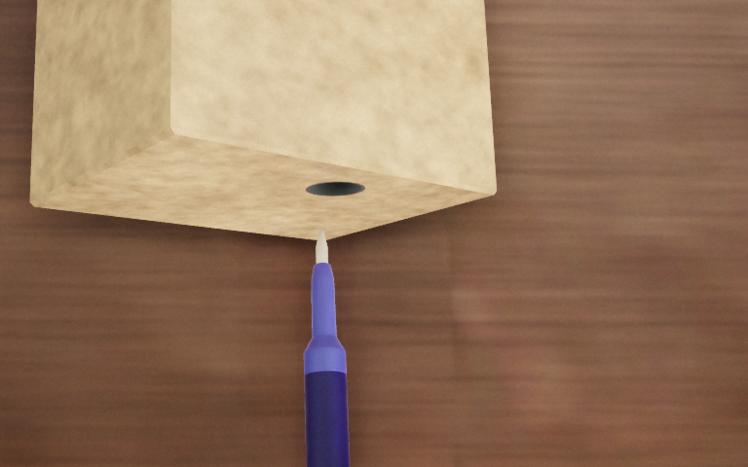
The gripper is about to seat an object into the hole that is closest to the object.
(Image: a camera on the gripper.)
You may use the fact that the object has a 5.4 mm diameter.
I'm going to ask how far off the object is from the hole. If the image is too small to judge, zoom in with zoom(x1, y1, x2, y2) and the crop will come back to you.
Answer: zoom(150, 40, 500, 390)
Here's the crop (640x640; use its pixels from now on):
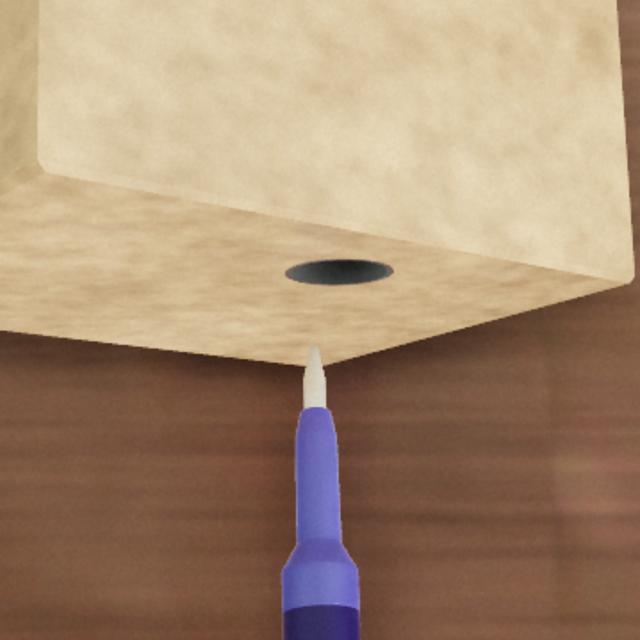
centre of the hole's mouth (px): (339, 272)
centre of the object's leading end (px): (313, 348)
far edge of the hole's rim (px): (339, 284)
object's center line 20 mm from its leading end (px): (320, 613)
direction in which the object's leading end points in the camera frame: [-0.05, -0.93, 0.38]
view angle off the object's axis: 68°
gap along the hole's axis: 5 mm
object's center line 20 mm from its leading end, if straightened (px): (320, 621)
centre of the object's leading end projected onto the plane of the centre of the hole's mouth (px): (311, 282)
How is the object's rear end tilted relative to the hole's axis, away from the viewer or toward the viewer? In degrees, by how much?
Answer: toward, 11°
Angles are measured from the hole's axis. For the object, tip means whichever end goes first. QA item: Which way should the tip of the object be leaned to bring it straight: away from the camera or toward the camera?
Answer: The tip should be leaned 11° toward the camera.
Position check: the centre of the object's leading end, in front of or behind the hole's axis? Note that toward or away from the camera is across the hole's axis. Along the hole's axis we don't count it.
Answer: behind
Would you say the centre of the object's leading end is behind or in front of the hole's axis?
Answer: behind
